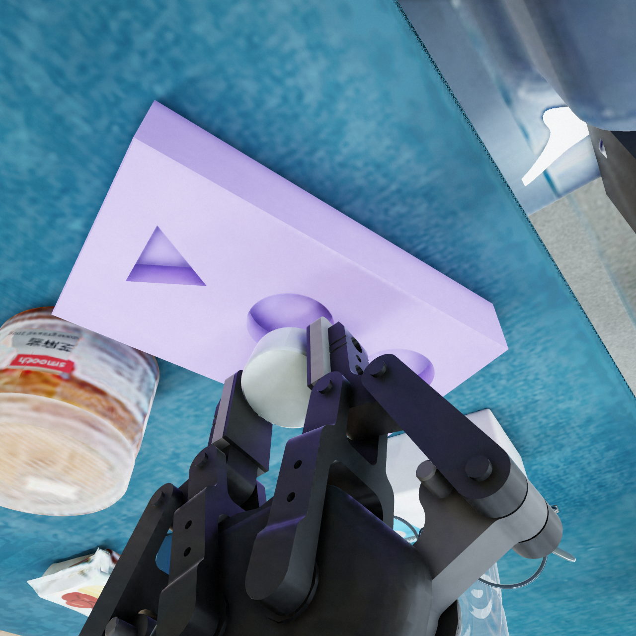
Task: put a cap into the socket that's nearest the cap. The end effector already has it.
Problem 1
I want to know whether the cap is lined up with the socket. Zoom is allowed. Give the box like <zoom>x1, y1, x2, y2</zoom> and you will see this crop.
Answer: <zoom>210, 290, 400, 480</zoom>
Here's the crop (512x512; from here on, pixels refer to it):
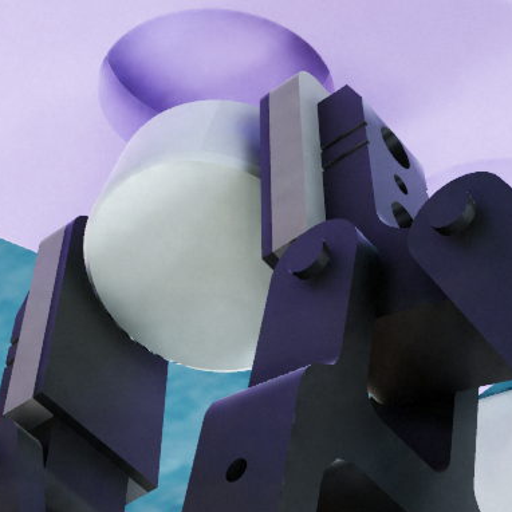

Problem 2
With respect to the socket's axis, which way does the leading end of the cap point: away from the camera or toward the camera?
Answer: Away

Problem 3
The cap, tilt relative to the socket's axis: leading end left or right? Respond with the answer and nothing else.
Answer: Right

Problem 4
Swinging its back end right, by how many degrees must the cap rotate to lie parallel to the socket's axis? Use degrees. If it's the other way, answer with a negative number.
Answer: 9

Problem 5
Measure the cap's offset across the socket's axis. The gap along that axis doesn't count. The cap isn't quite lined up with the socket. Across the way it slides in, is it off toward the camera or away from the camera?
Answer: away

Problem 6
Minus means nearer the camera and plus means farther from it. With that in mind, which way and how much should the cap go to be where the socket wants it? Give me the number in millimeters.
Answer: -2.1 mm

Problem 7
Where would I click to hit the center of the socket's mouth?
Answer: (216, 96)

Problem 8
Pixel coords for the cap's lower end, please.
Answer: (228, 206)

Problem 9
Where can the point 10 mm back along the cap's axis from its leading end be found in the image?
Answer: (215, 239)

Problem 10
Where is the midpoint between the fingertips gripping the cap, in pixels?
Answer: (213, 222)

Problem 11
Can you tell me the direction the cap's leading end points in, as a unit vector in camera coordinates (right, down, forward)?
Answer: [0.13, -0.37, 0.92]

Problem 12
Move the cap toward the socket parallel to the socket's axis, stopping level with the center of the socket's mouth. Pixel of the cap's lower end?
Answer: (232, 106)

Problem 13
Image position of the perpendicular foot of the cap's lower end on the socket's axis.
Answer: (211, 196)
